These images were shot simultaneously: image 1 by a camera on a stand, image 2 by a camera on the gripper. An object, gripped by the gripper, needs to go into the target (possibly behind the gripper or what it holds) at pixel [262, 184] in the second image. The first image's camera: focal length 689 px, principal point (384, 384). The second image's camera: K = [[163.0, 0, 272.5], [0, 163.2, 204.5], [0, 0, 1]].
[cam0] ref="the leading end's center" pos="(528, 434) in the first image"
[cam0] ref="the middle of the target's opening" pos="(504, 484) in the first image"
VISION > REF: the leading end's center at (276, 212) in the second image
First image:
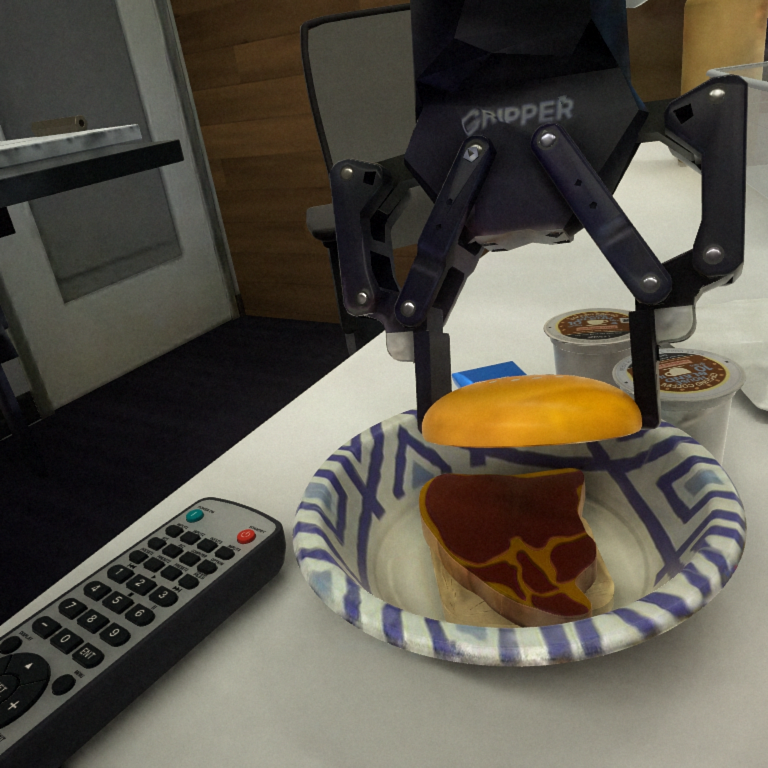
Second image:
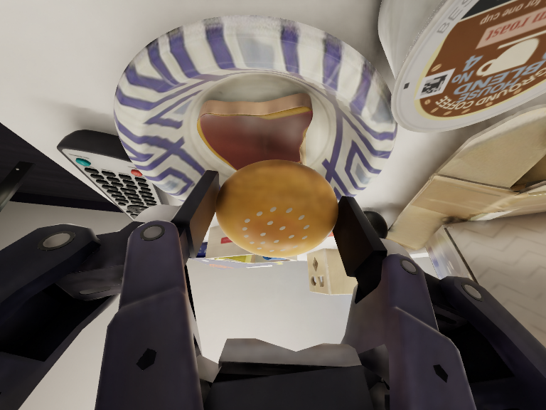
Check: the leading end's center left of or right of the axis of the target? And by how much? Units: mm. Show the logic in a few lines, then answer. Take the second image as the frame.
Leading end at (276, 212), target at (262, 184)
Gap along the axis ≈ 20.0 mm
Pushed straight in, it lands at (276, 184)
Its miss has a component of 13.9 px right
Scale that way ≈ 1.49 px/mm
Offset = 13.9 / 1.49 = 9.3 mm
Final answer: 9.3 mm right
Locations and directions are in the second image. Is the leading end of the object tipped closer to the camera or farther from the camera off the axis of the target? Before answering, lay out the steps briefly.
Leading end at (276, 212)
10 mm back along its center line: (276, 224)
If it were straight, that would be at (276, 227)
The difference has a component of 2.1 px closer to the camera
At about 0.51 px/mm, that's 2.1 / 0.51 = 4.1 mm
Its back end leans asin(4.1 / 10) = 24° that way, so its leading end points farther from the camera
Final answer: farther
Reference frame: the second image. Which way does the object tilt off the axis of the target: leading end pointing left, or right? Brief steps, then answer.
Leading end at (276, 212)
10 mm back along its center line: (276, 224)
If it were straight, that would be at (276, 227)
The difference has a component of 0.6 px left
At about 1.71 px/mm, that's 0.6 / 1.71 = 0.4 mm
Its back end leans asin(0.4 / 10) = 2° that way, so its leading end points right
Final answer: right
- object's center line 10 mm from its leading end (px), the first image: (527, 404)
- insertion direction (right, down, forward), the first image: [0.14, 0.90, 0.42]
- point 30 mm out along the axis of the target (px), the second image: (260, 227)
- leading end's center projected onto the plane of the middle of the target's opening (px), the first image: (531, 484)
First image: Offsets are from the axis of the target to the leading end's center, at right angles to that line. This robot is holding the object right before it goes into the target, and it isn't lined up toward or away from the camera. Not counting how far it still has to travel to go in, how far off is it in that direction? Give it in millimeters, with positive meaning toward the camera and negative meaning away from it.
+1.0 mm
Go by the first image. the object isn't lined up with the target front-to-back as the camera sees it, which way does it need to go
back, away from the camera
